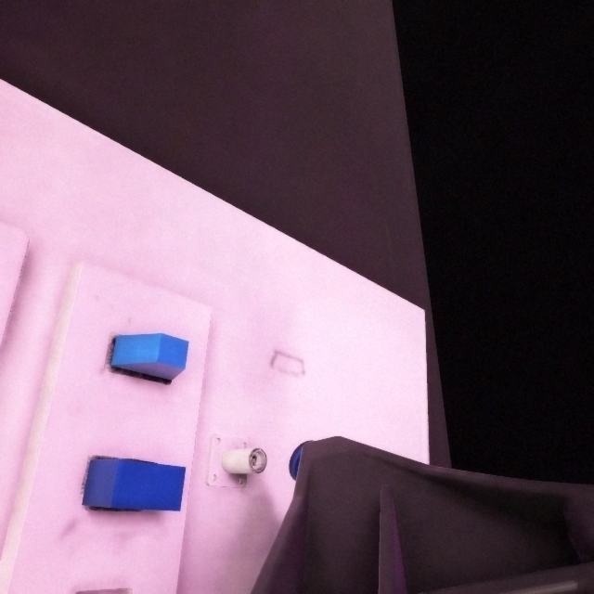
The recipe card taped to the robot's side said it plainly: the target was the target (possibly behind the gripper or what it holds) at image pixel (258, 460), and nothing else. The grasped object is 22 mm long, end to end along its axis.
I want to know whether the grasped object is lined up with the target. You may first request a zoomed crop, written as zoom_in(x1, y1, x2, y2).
zoom_in(220, 390, 340, 510)
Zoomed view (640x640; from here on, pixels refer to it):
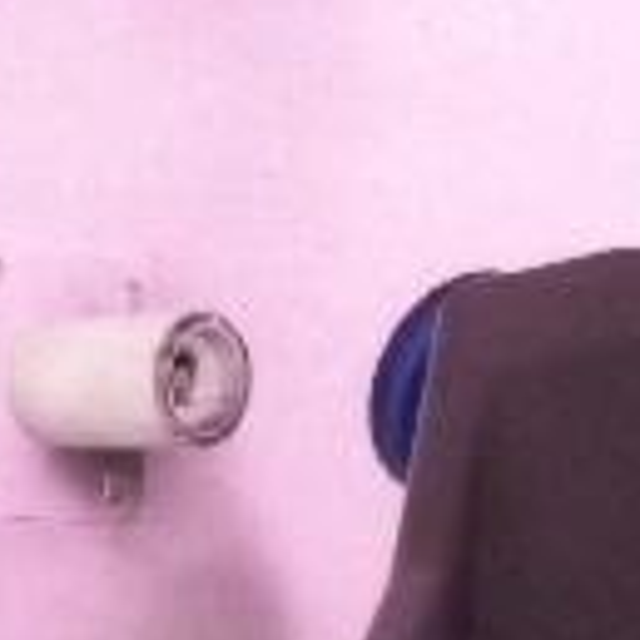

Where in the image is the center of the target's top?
(207, 379)

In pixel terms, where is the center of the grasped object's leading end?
(460, 380)

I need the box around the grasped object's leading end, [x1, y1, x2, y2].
[363, 266, 552, 493]

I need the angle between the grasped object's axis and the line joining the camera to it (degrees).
42.8°

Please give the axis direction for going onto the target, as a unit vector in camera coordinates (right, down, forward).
[-0.72, 0.21, 0.66]

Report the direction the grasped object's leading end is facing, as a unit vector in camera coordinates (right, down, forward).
[-0.57, -0.12, 0.81]

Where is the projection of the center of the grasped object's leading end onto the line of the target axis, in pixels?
(457, 374)

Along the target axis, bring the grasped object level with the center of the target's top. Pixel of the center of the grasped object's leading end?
(209, 384)

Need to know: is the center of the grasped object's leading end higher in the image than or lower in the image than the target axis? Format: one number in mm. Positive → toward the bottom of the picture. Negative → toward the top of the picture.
0

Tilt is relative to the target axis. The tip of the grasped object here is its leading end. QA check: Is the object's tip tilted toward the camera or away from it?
The tip is tilted 9.4° away from the camera.

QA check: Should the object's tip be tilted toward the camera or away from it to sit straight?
The tip should be tilted 9.4° toward the camera.

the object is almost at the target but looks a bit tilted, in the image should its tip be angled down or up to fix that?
its tip should be angled down.

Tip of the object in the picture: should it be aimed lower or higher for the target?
lower
